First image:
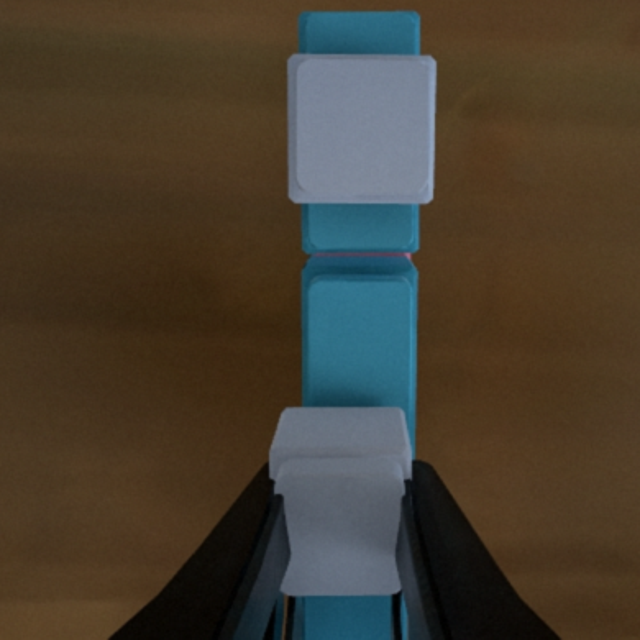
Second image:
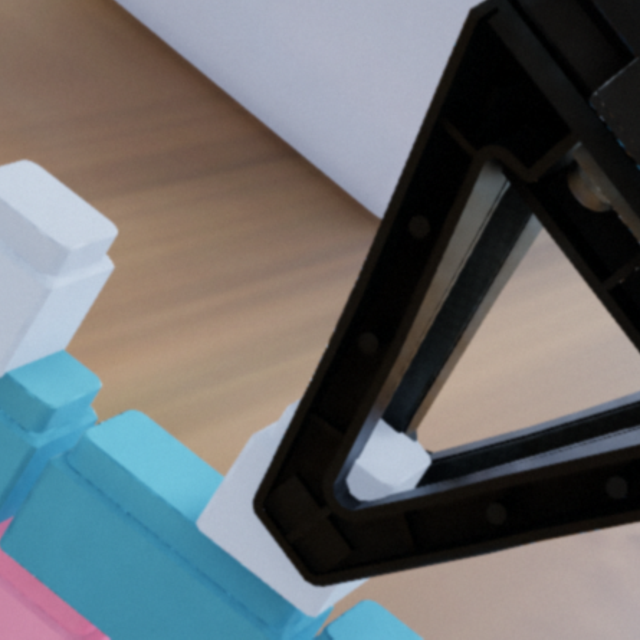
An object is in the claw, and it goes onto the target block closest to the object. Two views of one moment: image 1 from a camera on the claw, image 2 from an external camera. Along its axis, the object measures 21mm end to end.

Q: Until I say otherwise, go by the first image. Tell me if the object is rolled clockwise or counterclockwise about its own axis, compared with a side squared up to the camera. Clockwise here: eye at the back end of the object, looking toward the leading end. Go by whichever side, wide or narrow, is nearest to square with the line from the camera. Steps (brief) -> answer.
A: Across its leading end, its midline runs from [283, 465] to [403, 464]
Square to the camera, that would run from [283, 461] to [403, 467]
So it's rolled about 3° counterclockwise
Final answer: counterclockwise
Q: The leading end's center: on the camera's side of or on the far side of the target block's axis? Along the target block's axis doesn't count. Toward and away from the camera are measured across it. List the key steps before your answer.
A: The first image: leading end at [343, 464], target block at [359, 390]
The second image: leading end at [281, 553], target block at [213, 502]
Let g be the gap along the axis, d the offset away from the first image's camera, and s the offset to the right in the first image
s ≈ -2.6 mm
In the first image it looks 12.0 mm out along the axis: 0.33 g + 0.94 d + 0.03 s = 12.0
In the second image it looks -0.7 mm out along the axis: 0.9 g - 0.1 d + 0.42 s = -0.7
Solving: g = 1.8 mm, d = 12.2 mm
Final answer: far side
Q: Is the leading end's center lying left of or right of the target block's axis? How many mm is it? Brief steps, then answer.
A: Leading end at [343, 464], target block at [359, 390]
Gap along the axis ≈ 1.8 mm
Pushed straight on, it lands at [343, 459]
Its miss has a component of 15.6 px left
Scale that way ≈ 5.97 px/mm
Offset = 15.6 / 5.97 = 2.6 mm
Final answer: 2.6 mm left
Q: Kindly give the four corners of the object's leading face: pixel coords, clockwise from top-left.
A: [282, 406], [403, 406], [403, 521], [284, 521]
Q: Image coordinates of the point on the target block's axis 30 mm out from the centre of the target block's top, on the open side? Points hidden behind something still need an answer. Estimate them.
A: [362, 476]
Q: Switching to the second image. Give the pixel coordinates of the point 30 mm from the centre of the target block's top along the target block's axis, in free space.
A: [325, 327]
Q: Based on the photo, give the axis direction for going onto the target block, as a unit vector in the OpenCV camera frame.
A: [-0.48, 0.79, 0.39]
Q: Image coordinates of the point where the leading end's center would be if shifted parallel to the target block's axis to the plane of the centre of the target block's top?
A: [275, 563]
